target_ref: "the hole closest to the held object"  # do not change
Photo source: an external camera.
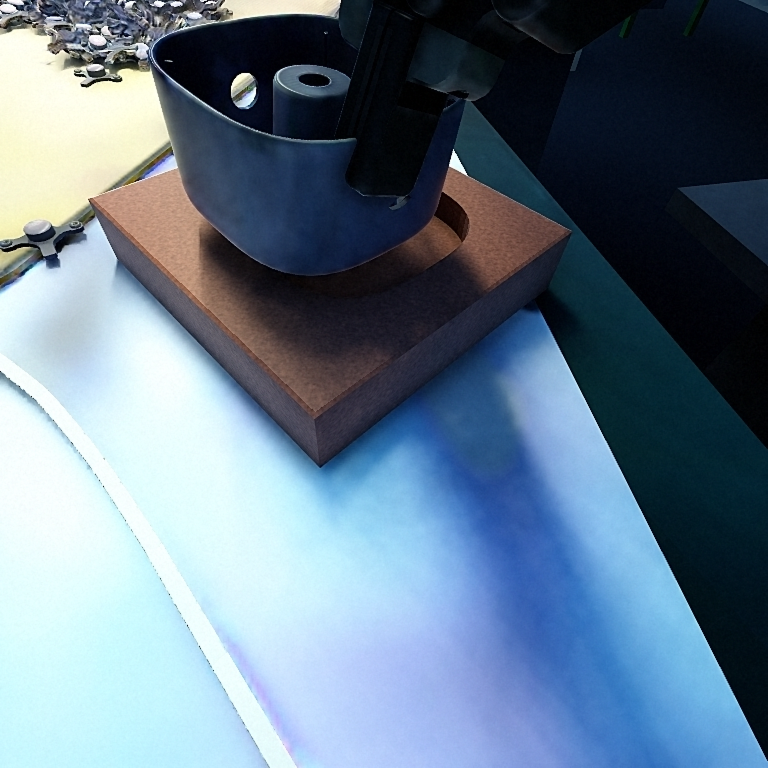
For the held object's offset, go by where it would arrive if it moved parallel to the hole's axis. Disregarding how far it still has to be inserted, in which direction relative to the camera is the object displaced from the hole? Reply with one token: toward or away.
toward
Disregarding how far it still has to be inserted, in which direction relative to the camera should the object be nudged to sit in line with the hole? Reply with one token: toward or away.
away
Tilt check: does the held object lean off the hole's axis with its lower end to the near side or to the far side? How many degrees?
Far side, 1°
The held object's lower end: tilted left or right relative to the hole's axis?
Left
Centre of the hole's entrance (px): (349, 215)
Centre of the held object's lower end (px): (314, 201)
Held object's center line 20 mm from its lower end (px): (314, 147)
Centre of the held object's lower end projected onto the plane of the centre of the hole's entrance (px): (316, 227)
